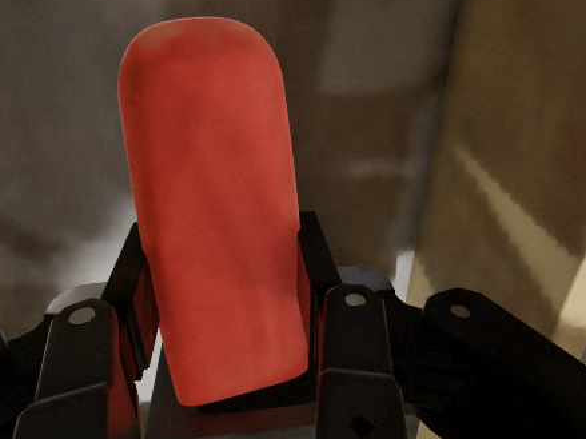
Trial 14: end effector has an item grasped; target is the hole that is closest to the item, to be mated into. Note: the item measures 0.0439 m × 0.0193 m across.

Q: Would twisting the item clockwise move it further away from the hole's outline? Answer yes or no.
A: No
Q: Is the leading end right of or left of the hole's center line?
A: left
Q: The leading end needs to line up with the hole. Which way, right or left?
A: right
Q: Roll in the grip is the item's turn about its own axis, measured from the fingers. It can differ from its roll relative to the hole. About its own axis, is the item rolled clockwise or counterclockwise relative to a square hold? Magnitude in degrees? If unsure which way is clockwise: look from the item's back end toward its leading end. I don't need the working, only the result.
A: counterclockwise, 11.7 degrees
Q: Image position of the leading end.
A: [241, 369]
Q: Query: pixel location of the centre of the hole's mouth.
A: [255, 381]
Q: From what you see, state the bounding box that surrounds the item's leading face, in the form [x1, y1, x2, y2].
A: [173, 333, 313, 414]
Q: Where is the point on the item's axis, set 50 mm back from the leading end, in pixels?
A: [222, 243]
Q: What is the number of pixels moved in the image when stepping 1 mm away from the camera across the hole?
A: 2.4
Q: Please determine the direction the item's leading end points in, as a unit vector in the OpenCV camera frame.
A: [0.07, 0.88, 0.47]
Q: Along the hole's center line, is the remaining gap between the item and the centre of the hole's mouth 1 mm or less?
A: no
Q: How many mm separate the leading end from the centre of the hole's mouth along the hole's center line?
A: 6.1 mm
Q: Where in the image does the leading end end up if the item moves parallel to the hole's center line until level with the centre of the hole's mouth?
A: [242, 382]
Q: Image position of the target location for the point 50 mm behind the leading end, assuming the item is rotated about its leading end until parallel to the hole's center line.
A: [227, 243]
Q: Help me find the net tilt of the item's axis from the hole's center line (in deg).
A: 1.3 degrees
